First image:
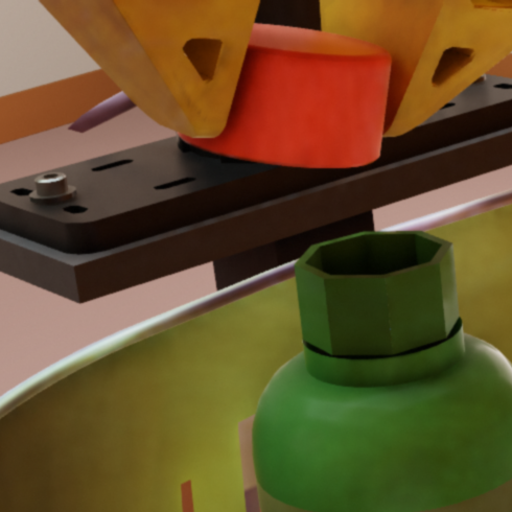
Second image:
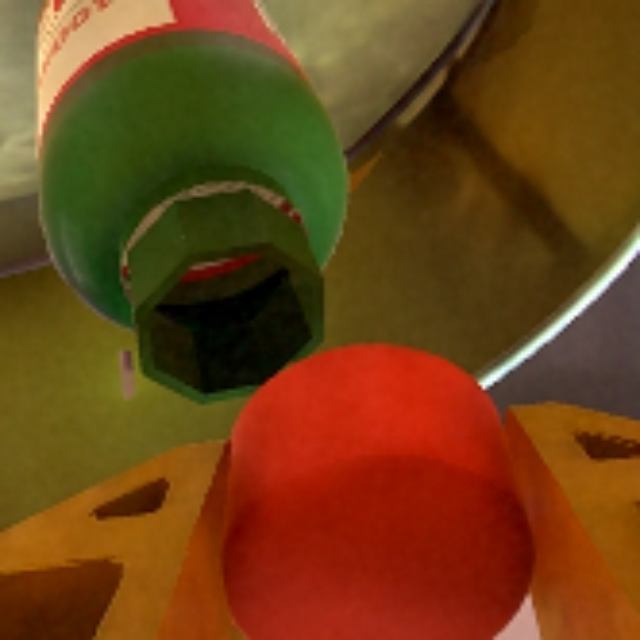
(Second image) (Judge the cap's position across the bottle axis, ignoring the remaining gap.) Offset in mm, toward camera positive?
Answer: -7 mm

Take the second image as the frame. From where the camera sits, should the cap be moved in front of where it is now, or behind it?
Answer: in front

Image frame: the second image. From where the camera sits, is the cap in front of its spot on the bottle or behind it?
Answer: behind

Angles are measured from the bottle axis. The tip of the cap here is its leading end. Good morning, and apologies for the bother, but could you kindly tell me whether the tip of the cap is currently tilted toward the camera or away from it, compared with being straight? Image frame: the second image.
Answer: Away

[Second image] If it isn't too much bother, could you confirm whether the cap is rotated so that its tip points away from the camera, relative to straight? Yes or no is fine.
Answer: Yes

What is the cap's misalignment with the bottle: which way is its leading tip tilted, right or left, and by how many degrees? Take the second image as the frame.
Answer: Right, 12 degrees

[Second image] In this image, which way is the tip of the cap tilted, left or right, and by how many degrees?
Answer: Right, 12 degrees

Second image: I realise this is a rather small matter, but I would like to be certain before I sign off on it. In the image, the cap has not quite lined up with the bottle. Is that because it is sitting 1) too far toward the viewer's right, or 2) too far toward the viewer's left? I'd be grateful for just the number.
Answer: 1

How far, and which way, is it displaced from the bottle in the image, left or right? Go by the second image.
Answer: 9 mm right

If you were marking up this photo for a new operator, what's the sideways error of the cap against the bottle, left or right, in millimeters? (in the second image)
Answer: Right, 9 mm
